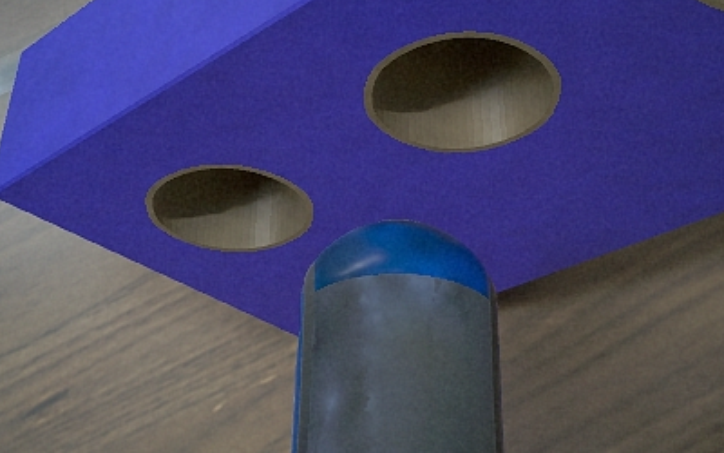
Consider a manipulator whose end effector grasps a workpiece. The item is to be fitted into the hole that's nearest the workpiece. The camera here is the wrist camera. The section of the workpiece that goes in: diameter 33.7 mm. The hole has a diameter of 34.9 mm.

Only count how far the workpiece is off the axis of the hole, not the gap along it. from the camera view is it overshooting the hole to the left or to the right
to the left
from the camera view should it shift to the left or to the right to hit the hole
to the right
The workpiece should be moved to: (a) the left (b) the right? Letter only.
b
